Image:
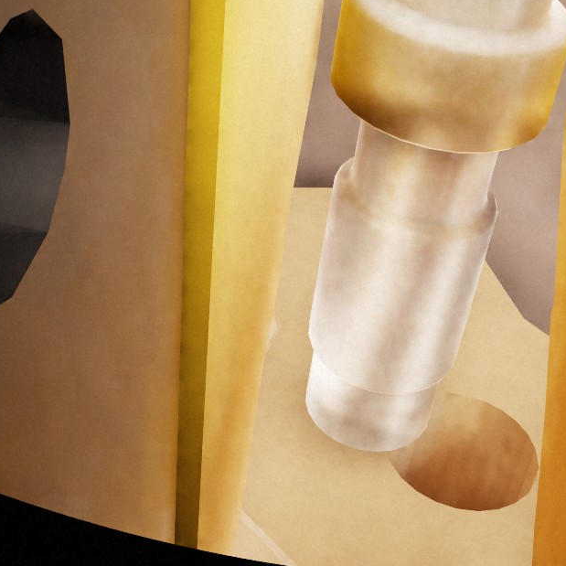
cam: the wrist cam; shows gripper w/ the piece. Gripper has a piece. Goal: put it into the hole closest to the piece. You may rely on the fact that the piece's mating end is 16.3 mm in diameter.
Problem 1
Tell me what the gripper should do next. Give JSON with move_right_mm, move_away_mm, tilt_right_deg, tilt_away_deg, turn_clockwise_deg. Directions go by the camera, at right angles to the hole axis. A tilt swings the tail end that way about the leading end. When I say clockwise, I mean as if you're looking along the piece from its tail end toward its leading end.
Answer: {"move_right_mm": 11.8, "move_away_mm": 6.6, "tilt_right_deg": -1, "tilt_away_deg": 2, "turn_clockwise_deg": 0}
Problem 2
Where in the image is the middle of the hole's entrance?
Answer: [461, 448]
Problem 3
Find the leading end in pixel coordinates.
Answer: [366, 408]
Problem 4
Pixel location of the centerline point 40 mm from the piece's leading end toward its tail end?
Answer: [441, 96]
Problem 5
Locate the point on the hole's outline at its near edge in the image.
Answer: [449, 506]
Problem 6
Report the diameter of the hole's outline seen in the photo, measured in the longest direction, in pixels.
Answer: 160 px
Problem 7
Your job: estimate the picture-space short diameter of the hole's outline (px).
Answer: 111 px
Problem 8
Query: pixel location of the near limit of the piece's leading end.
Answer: [352, 452]
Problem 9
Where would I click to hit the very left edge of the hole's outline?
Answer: [384, 426]
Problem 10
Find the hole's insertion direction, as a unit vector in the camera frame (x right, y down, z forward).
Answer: [-0.17, 0.82, 0.55]
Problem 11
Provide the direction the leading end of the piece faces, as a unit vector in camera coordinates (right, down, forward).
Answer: [-0.17, 0.80, 0.57]
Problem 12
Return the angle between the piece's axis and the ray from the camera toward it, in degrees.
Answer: 45.5°
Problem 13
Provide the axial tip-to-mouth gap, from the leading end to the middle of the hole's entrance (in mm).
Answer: 8.1 mm
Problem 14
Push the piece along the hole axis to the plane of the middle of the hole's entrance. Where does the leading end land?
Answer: [355, 458]
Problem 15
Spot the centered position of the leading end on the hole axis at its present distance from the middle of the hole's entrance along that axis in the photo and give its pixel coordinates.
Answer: [476, 398]
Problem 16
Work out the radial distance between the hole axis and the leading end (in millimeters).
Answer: 13.5 mm
